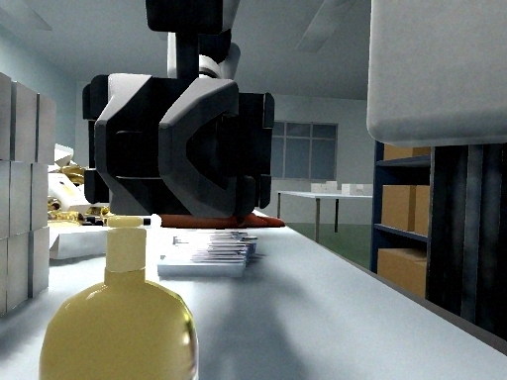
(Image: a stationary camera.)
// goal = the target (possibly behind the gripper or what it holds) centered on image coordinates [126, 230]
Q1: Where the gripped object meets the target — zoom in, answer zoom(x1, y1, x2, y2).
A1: zoom(50, 120, 210, 280)
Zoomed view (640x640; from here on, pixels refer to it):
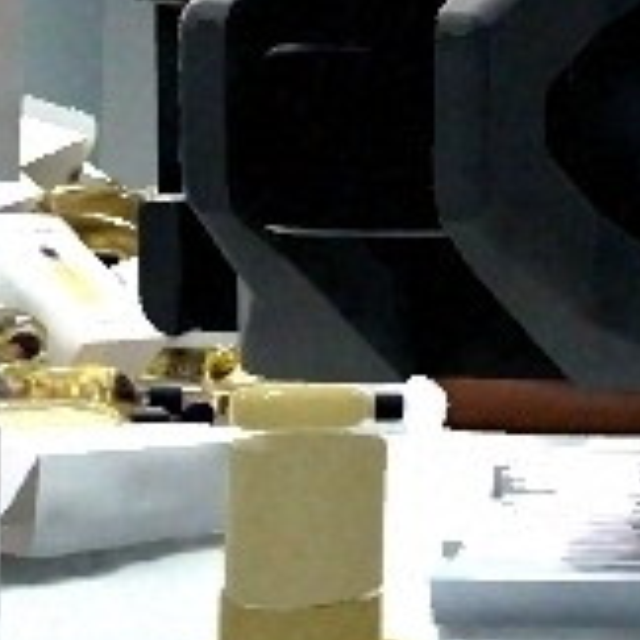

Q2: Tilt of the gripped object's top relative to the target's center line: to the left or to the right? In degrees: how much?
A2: 1 degree left

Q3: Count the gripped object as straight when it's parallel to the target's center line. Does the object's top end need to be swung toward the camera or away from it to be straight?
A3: The top end needs to be swung away from the camera.

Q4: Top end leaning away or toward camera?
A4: toward
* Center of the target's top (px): [308, 441]
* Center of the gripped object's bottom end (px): [363, 231]
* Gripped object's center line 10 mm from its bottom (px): [364, 104]
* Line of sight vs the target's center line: 82 degrees
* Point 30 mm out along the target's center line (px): [320, 51]
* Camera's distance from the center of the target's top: 11.1 cm
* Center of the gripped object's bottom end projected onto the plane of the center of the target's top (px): [357, 437]
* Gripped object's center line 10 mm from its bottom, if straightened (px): [367, 105]
